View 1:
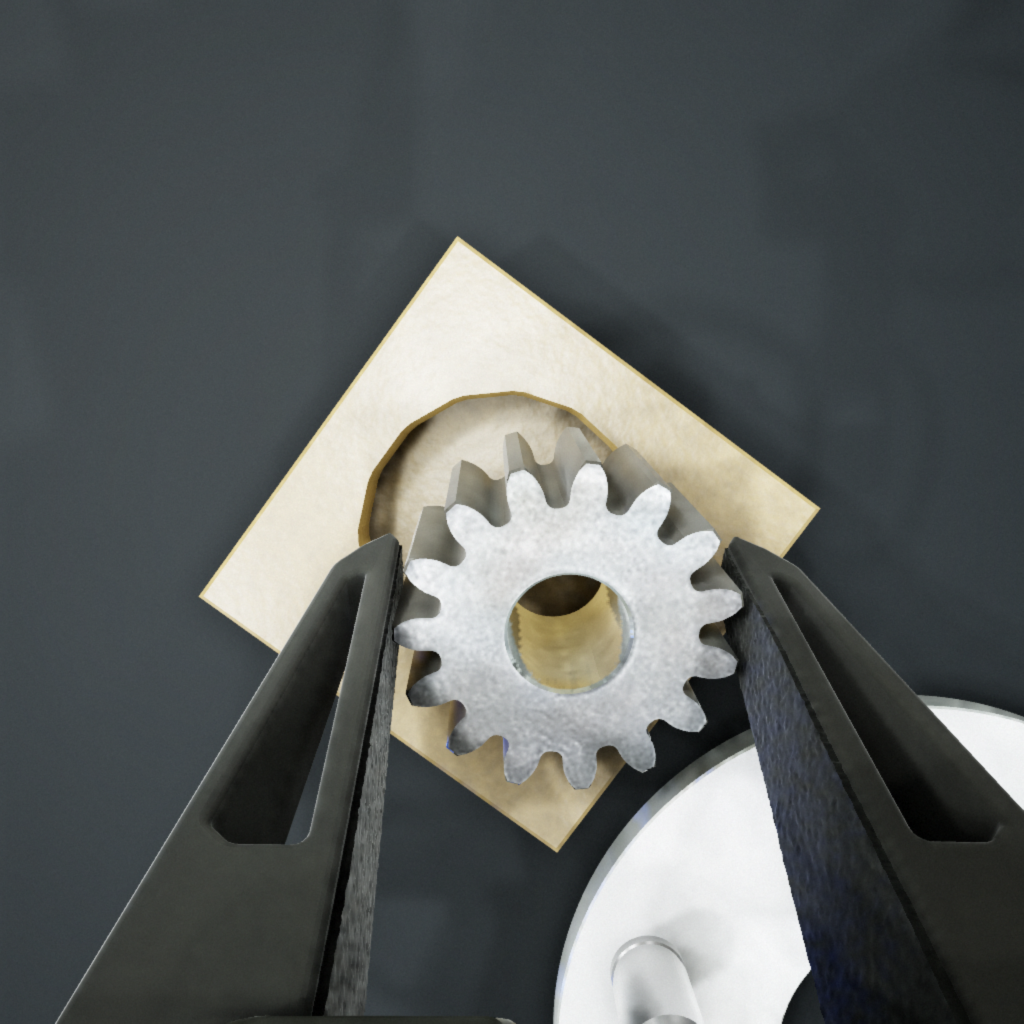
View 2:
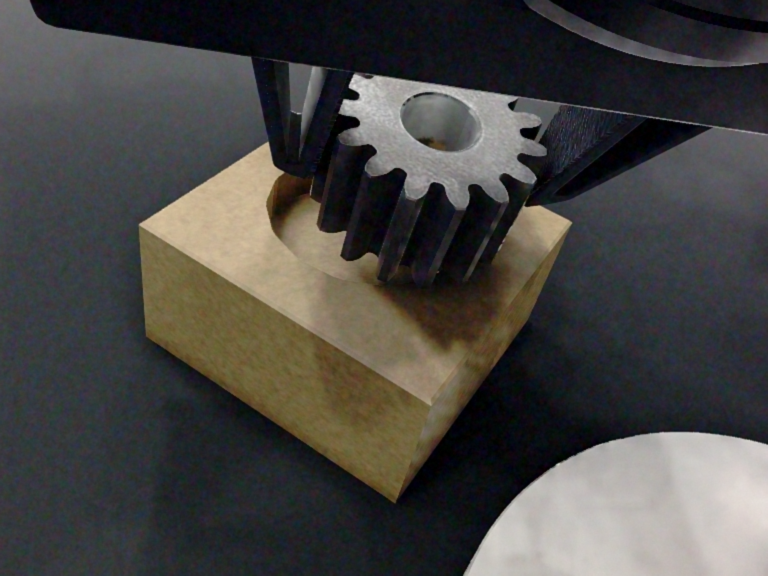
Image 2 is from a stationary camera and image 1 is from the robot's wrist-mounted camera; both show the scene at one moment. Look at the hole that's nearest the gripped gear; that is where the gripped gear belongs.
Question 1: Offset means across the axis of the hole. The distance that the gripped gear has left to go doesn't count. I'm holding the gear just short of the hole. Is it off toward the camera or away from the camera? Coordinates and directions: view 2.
It's off toward the camera.
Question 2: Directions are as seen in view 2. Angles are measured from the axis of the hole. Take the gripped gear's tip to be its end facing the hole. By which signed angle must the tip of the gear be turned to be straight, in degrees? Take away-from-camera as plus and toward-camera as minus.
-9.8°
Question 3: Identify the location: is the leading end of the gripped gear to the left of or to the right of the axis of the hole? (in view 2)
right
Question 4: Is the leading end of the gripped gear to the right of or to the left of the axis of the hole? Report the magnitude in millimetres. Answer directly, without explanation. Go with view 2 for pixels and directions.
right, 8.3 mm
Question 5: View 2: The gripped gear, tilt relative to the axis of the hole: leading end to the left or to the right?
left
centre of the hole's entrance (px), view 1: (502, 536)
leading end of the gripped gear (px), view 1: (553, 568)
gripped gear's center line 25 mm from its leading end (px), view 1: (569, 634)
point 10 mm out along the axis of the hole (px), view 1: (501, 543)
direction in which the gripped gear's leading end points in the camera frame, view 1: [-0.03, -0.25, 0.97]
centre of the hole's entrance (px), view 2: (368, 213)
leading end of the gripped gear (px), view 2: (409, 207)
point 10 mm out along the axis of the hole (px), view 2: (375, 177)
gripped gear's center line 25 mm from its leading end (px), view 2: (440, 120)
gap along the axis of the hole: 6.2 mm
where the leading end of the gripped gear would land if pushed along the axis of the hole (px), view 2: (403, 228)
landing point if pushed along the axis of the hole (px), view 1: (551, 562)
